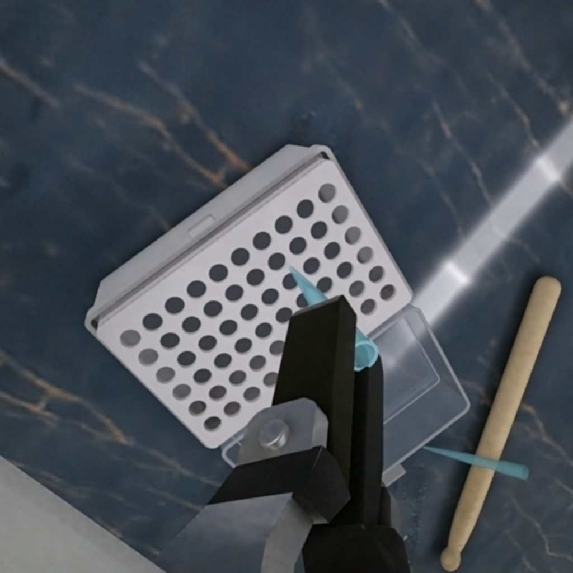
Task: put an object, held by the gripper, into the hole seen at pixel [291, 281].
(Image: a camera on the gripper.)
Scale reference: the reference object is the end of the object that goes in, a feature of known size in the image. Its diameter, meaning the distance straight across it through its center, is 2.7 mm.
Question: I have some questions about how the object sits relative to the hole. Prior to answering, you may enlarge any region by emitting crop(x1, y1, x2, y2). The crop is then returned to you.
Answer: crop(260, 220, 360, 320)
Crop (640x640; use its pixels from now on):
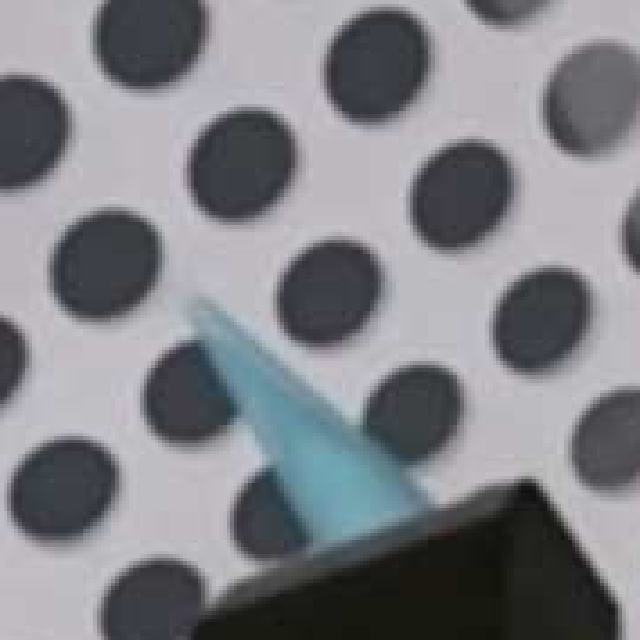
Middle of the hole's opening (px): (201, 396)
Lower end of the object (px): (196, 306)
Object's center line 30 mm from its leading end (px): (355, 497)
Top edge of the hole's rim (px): (201, 337)
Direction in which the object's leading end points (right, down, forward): [-0.28, -0.38, 0.88]
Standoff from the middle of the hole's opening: 1.5 mm
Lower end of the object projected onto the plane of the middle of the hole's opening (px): (189, 299)
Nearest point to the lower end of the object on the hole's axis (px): (207, 403)
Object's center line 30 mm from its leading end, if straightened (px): (352, 464)
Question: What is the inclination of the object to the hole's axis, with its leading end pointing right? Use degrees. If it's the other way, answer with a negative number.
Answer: -0.4
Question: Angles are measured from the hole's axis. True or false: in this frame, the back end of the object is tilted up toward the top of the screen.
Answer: False
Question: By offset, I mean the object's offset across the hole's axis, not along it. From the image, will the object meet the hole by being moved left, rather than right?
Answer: No
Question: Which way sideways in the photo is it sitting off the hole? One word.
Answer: left
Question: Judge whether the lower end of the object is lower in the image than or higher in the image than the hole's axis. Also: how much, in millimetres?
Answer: Higher, 6.5 mm
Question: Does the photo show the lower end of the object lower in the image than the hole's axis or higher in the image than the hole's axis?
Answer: Higher
